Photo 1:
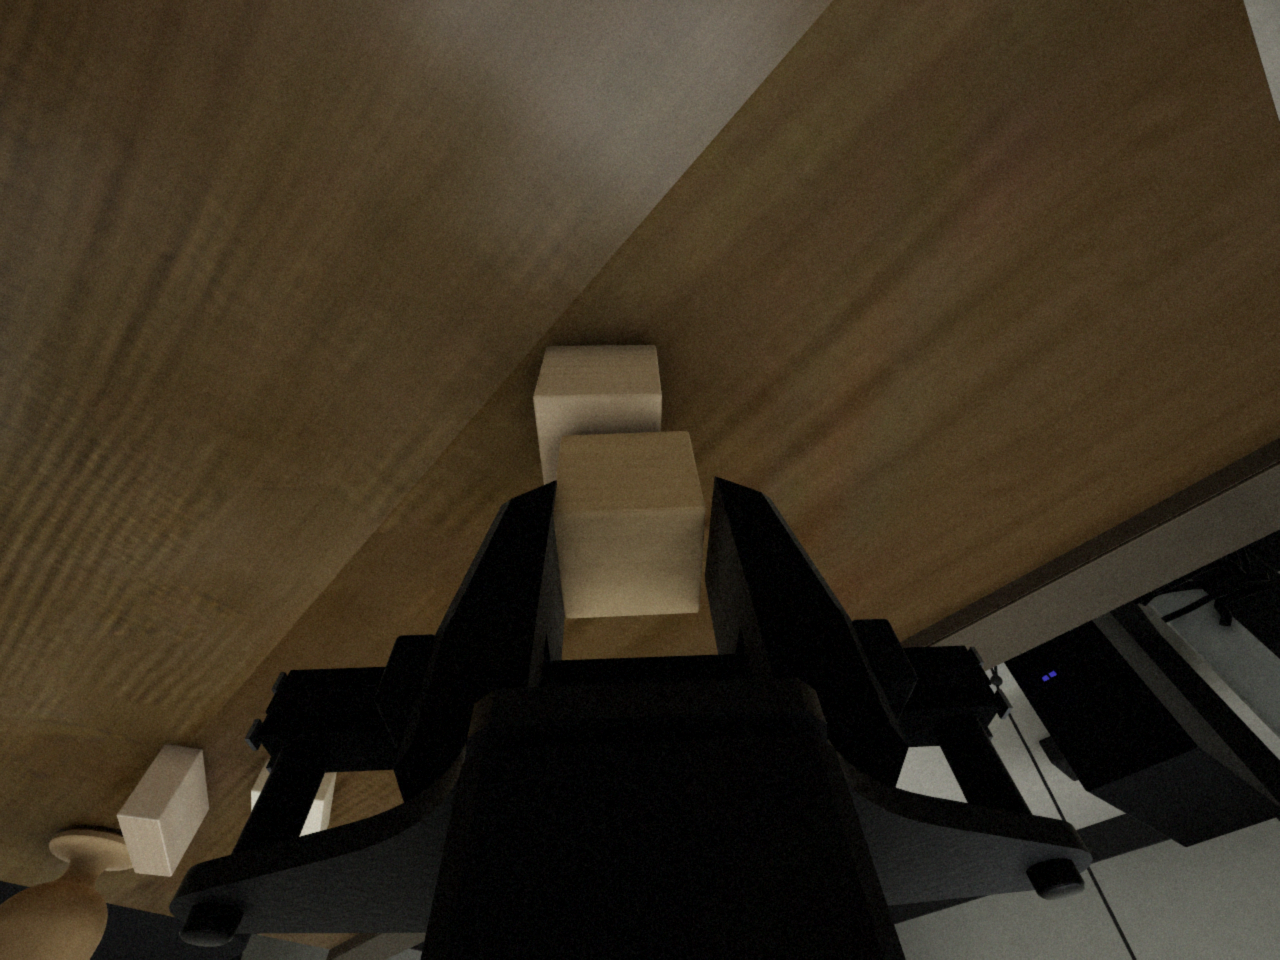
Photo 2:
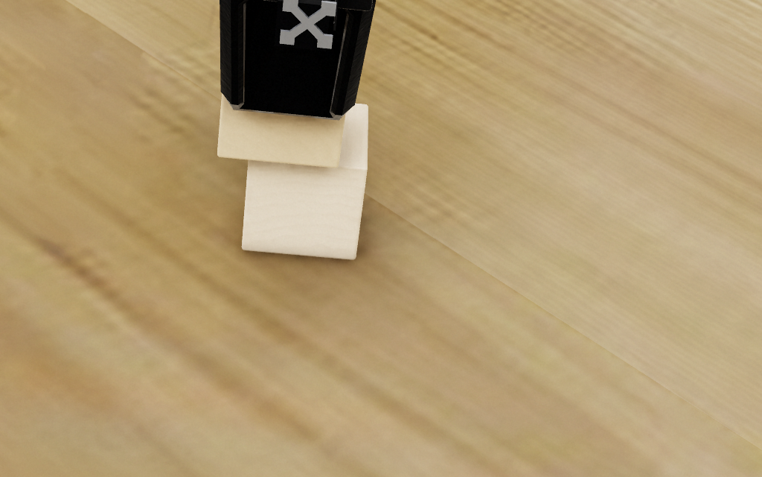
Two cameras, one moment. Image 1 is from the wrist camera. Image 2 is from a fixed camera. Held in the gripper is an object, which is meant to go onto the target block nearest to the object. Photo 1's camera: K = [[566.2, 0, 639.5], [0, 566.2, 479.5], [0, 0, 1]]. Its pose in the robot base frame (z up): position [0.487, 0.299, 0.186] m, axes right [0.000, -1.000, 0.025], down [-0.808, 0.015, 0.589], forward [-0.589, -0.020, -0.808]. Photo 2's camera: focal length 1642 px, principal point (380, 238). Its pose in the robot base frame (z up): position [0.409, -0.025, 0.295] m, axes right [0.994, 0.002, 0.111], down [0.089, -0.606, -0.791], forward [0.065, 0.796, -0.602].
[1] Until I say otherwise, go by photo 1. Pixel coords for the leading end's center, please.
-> (627, 483)
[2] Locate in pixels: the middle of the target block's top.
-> (600, 450)
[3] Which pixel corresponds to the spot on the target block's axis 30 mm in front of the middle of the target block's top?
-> (594, 537)
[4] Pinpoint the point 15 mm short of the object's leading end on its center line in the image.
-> (628, 524)
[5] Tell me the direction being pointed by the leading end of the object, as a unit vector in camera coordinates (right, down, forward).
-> [-0.04, -0.58, 0.82]
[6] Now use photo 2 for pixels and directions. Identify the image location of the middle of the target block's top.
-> (310, 129)
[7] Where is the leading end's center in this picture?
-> (279, 129)
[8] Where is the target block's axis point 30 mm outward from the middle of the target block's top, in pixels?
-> (321, 20)
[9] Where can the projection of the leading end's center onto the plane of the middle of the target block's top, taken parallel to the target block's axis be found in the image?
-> (278, 140)
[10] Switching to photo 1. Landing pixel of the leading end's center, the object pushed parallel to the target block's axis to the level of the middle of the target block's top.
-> (627, 475)
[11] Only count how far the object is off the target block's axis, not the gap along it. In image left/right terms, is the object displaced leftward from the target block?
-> No
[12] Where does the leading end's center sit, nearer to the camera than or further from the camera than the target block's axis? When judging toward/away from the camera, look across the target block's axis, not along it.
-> further
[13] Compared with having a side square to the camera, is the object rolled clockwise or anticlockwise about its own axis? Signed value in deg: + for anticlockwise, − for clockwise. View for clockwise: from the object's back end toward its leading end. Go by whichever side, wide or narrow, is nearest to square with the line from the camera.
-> 0
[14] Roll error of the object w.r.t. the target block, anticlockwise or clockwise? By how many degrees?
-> 1 deg anticlockwise
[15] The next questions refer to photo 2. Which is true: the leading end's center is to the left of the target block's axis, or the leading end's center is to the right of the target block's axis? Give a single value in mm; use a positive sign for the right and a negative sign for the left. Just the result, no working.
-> -7.2
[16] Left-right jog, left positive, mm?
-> -7.2 mm
